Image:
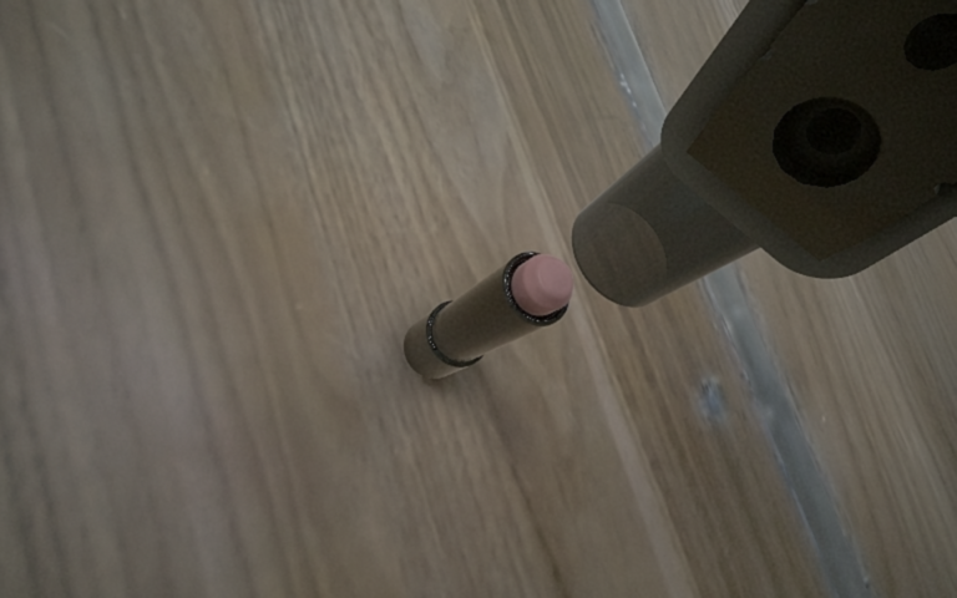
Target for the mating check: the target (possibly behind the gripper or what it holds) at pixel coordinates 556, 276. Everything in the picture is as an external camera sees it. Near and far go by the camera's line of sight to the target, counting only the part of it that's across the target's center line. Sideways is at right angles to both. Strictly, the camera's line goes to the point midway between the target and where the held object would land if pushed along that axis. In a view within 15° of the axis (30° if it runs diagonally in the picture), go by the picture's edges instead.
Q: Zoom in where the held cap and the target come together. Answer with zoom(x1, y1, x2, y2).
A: zoom(460, 180, 700, 420)
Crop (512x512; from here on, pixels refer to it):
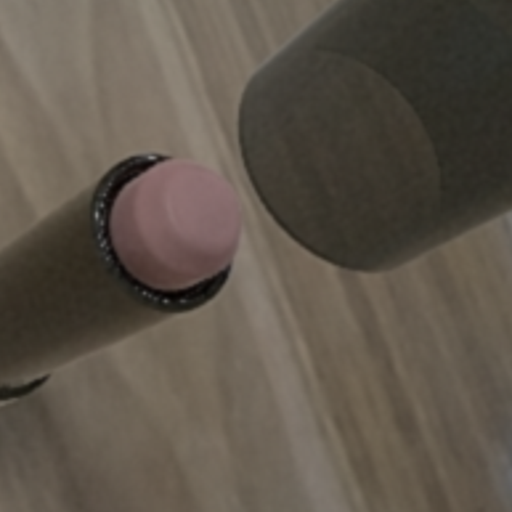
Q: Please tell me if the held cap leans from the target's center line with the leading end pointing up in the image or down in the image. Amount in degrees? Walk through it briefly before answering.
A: Leading end at [344, 155]
10 mm back along its center line: [434, 94]
If it were straight, that would be at [441, 103]
The difference has a component of 10.7 px up in the image
At about 14.83 px/mm, that's 10.7 / 14.83 = 0.7 mm
Its rear end leans asin(0.7 / 10) = 4° that way, so its leading end points down in the image
Final answer: down, 4°
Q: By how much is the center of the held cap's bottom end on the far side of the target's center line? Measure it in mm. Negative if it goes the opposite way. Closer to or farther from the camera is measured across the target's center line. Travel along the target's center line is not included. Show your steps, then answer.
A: Leading end at [344, 155], target at [205, 207]
Gap along the axis ≈ 19.4 mm
Pushed straight on, it lands at [202, 232]
Its miss has a component of 15.0 px toward the camera
Scale that way ≈ 8.76 px/mm
Offset = 15.0 / 8.76 = 1.7 mm
Final answer: -1.7
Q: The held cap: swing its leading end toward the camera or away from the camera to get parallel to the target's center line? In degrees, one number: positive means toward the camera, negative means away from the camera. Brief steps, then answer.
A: Leading end at [344, 155]
10 mm back along its center line: [434, 94]
If it were straight, that would be at [441, 103]
The difference has a component of 1.4 px toward the camera
At about 9.97 px/mm, that's 1.4 / 9.97 = 0.1 mm
Its rear end leans asin(0.1 / 10) = 1° that way, so its leading end points away from the camera
Final answer: +1
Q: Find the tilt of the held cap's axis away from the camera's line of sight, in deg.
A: 45°
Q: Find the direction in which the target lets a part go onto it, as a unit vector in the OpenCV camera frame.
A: [-0.42, 0.28, 0.86]
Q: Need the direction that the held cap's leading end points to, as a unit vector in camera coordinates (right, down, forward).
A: [-0.38, 0.34, 0.86]
